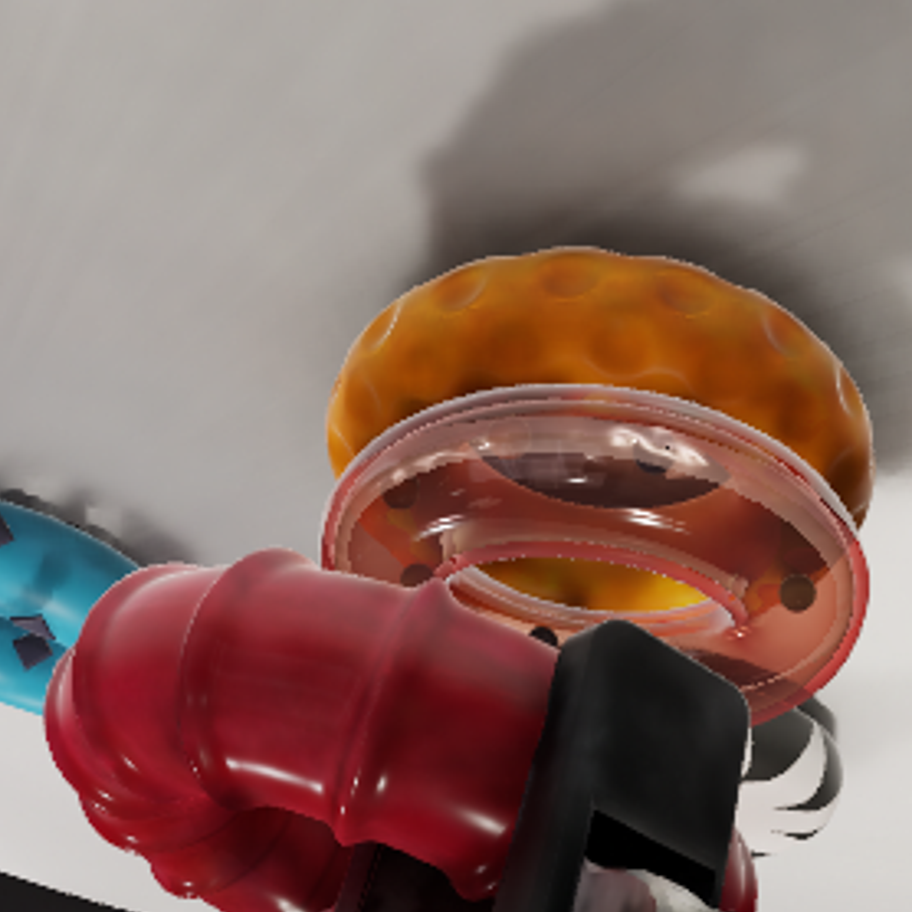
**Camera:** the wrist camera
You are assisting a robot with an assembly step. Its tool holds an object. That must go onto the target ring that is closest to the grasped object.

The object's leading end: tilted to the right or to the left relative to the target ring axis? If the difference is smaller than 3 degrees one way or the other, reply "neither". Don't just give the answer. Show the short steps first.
Leading end at (428, 729)
10 mm back along its center line: (402, 792)
If it were straight, that would be at (413, 797)
The difference has a component of 11.4 px to the left
At about 7.47 px/mm, that's 11.4 / 7.47 = 1.5 mm
Its tail end leans asin(1.5 / 10) = 9° that way, so its leading end points to the right
Answer: right
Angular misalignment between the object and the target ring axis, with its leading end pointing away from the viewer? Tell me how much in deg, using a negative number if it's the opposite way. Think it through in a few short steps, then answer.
Leading end at (428, 729)
10 mm back along its center line: (402, 792)
If it were straight, that would be at (413, 797)
The difference has a component of 2.0 px toward the viewer
At about 2.23 px/mm, that's 2.0 / 2.23 = 0.9 mm
Its tail end leans asin(0.9 / 10) = 5° that way, so its leading end points away from the viewer
Answer: 5
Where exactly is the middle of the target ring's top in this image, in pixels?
(580, 655)
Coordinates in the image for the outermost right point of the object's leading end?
(707, 817)
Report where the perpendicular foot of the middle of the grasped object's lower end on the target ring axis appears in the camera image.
(564, 762)
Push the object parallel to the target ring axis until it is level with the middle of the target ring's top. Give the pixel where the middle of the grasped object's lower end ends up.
(450, 623)
